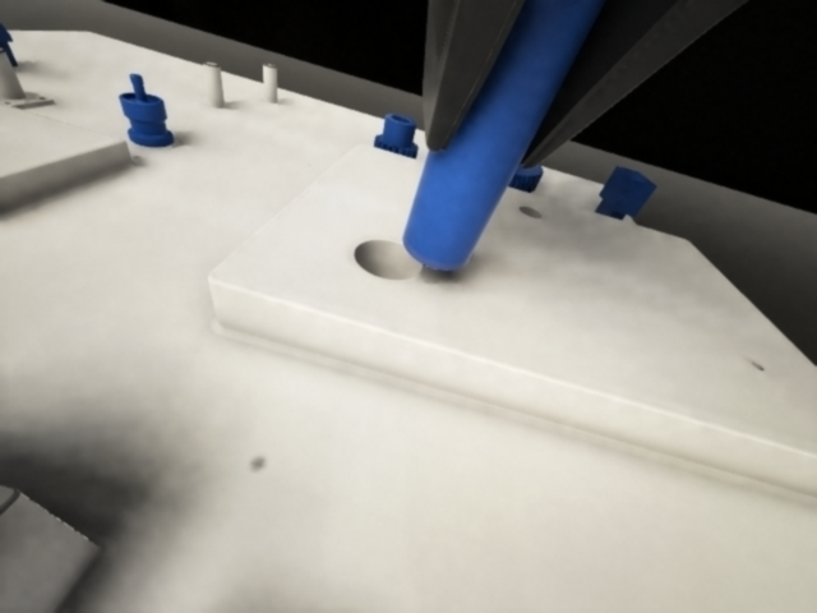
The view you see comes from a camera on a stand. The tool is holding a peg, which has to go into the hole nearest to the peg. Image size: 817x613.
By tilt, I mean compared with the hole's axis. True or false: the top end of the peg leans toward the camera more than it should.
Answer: True
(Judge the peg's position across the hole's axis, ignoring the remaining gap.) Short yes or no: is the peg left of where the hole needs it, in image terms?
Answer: No
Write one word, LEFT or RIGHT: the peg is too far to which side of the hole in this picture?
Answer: RIGHT
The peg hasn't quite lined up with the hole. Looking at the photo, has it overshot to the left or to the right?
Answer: It has overshot to the right.
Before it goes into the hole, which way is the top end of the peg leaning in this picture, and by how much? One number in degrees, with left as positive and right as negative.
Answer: -3.1°
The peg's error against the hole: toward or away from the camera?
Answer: Toward
